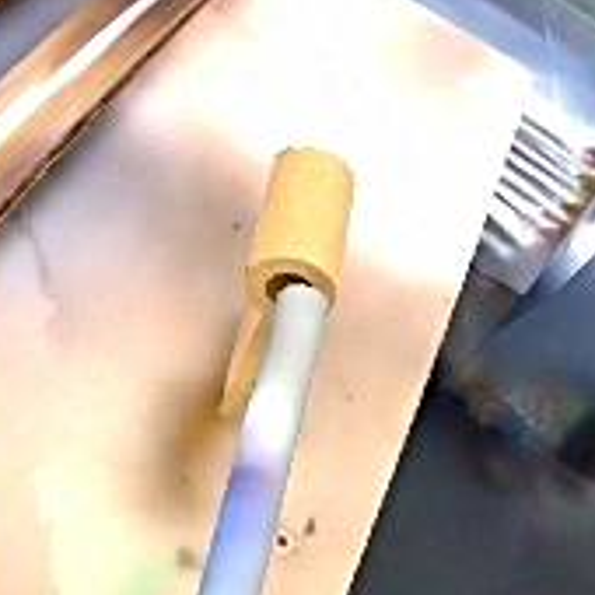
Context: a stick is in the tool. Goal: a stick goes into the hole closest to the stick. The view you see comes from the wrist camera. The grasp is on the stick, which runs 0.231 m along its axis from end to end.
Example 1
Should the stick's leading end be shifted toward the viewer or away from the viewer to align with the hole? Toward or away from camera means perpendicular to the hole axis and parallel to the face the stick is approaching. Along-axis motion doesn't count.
away

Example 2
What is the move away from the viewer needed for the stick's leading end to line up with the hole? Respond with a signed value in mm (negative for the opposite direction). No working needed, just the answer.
9.0

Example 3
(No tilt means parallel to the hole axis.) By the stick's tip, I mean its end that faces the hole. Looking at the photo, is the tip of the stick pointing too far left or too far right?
It's pointing too far right.

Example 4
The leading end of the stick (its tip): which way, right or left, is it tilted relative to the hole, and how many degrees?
Right, 1.8°

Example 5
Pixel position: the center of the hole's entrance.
(289, 291)

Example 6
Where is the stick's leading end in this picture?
(302, 302)

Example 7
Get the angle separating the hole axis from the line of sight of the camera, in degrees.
45.2°

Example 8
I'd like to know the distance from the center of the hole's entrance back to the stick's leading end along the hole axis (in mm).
11.9 mm

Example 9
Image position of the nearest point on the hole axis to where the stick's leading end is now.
(282, 323)

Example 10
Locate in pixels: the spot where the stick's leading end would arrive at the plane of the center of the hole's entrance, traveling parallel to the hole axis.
(309, 270)

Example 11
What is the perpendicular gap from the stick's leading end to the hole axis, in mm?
9.8 mm
